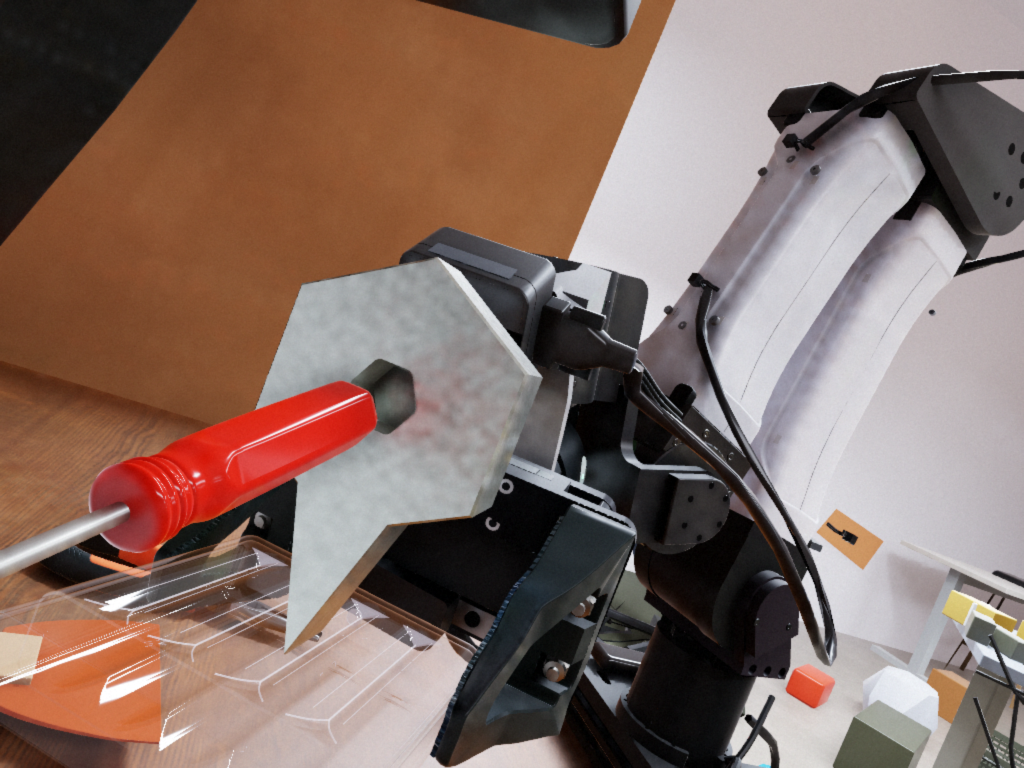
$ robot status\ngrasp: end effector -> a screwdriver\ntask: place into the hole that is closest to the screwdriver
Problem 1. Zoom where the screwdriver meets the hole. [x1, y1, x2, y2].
[160, 260, 450, 550]
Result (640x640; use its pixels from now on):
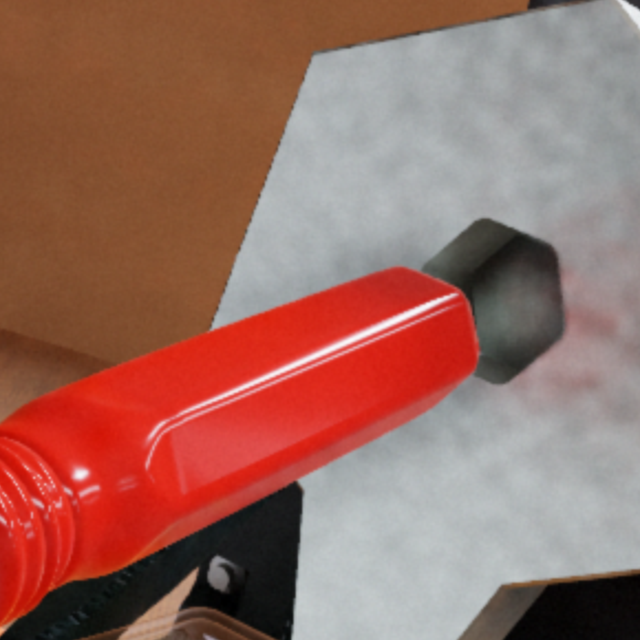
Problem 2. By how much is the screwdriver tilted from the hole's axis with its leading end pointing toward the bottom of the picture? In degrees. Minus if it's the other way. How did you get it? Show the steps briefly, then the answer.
Leading end at (428, 330)
30 mm back along its center line: (197, 431)
If it were straight, that would be at (220, 332)
The difference has a component of 100.2 px toward the bottom of the picture
At about 15.97 px/mm, that's 100.2 / 15.97 = 6.3 mm
Its back end leans asin(6.3 / 30) = 12° that way, so its leading end points toward the top of the picture
So: -12
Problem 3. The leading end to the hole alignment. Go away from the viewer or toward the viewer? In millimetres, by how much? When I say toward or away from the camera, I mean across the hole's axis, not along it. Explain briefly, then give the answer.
Leading end at (428, 330), hole at (491, 301)
Gap along the axis ≈ 10.3 mm
Pushed straight in, it lands at (479, 330)
Its miss has a component of 11.8 px away from the viewer
Scale that way ≈ 10.73 px/mm
Offset = 11.8 / 10.73 = 1.1 mm
So: Toward, 1.1 mm
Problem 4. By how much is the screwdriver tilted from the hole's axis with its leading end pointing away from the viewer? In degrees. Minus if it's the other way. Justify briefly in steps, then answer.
Leading end at (428, 330)
30 mm back along its center line: (197, 431)
If it were straight, that would be at (220, 332)
The difference has a component of 27.0 px away from the viewer
At about 14.31 px/mm, that's 27.0 / 14.31 = 1.9 mm
Its back end leans asin(1.9 / 30) = 4° that way, so its leading end points toward the viewer
So: -4
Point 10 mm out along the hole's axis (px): (443, 299)
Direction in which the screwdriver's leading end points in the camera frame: [0.28, -0.18, 0.94]
